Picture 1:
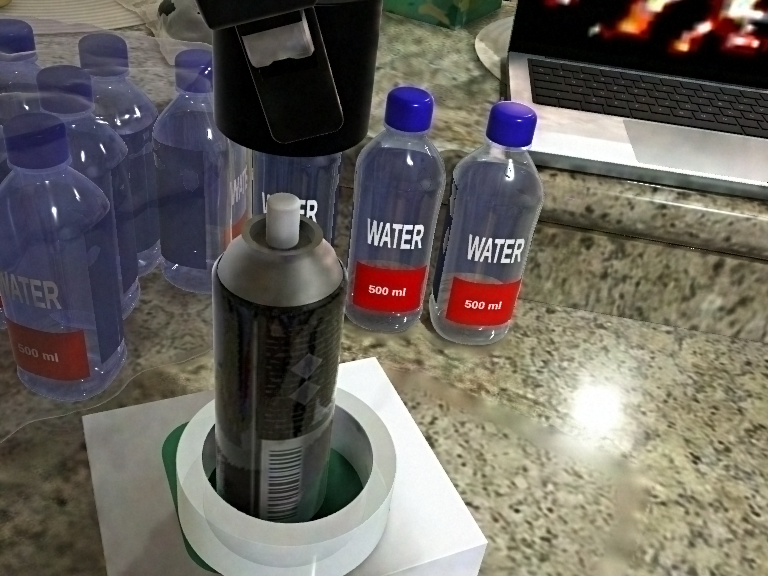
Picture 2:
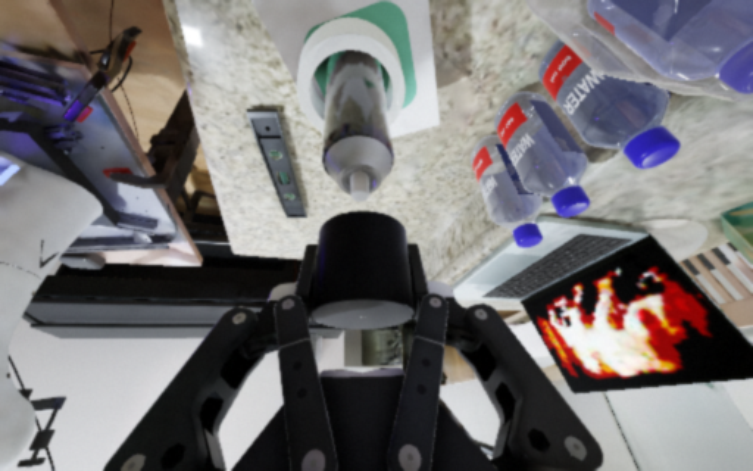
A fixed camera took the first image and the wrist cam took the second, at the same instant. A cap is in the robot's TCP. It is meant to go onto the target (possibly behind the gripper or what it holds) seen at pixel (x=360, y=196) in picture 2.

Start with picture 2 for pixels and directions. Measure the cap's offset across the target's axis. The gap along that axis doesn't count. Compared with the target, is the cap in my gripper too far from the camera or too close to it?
It's too far from the camera.
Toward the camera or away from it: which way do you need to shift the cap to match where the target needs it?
Toward
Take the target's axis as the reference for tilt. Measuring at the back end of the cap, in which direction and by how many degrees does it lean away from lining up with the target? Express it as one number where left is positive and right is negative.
+2°
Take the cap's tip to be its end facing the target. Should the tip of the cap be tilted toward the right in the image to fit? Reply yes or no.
no
